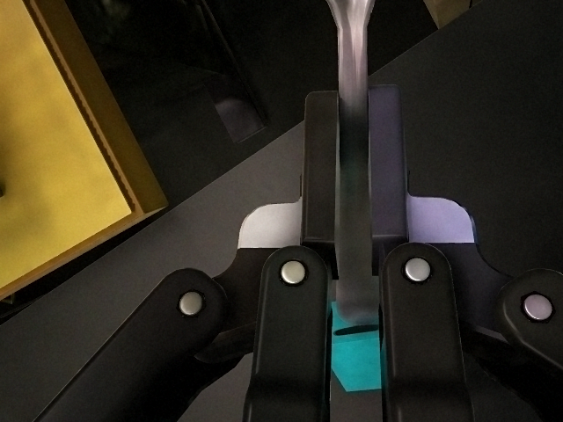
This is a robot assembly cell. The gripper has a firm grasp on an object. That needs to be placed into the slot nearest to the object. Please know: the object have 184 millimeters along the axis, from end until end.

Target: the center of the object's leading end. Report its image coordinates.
(359, 323)
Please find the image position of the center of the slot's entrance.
(356, 329)
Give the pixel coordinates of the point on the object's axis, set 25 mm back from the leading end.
(357, 283)
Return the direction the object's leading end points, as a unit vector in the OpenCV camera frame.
[0.13, 0.67, 0.73]
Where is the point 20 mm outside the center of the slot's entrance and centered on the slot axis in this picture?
(339, 296)
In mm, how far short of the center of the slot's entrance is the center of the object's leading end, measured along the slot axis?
3.2 mm
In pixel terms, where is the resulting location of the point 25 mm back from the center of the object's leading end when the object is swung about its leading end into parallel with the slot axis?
(336, 280)
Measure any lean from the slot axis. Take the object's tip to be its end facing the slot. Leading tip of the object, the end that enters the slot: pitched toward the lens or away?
Away
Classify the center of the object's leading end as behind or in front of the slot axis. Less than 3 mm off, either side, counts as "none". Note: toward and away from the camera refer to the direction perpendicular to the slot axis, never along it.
none
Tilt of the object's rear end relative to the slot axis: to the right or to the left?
right
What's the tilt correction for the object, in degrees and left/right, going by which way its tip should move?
12° right
